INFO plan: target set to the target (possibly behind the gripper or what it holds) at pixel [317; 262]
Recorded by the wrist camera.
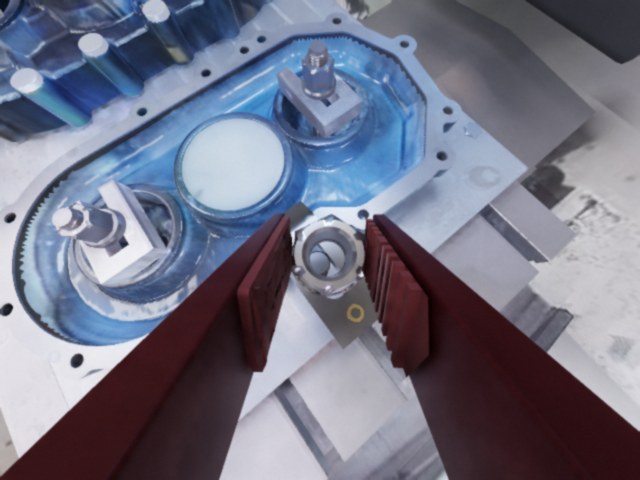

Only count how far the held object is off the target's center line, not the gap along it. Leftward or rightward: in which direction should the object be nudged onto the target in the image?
Leftward
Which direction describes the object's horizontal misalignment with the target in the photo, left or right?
Right
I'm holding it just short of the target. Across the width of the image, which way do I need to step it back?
To the left.
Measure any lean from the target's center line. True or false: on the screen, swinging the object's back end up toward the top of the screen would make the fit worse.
False
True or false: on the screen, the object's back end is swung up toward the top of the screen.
False
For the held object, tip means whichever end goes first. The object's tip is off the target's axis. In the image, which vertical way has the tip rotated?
Up
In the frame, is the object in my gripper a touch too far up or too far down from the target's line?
down
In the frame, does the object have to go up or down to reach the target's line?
It has to go up in the frame.
